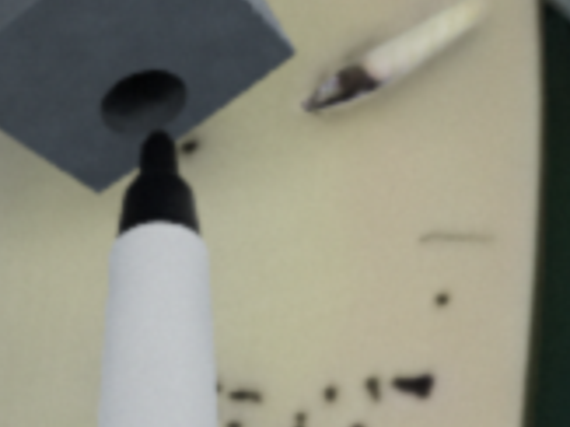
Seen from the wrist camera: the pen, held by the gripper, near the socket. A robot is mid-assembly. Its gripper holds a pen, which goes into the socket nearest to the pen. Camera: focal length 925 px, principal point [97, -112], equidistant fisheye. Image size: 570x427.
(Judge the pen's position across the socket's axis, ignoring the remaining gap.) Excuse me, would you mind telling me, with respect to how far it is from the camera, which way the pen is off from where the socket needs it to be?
Too near the camera
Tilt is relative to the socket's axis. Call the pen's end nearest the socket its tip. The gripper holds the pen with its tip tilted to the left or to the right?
The tip is tilted to the right.
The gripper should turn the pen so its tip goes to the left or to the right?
So the tip goes to the left.
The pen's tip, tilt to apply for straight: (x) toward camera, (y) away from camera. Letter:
x
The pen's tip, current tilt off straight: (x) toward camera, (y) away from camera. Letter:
y
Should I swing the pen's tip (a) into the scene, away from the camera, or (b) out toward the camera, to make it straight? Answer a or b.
b
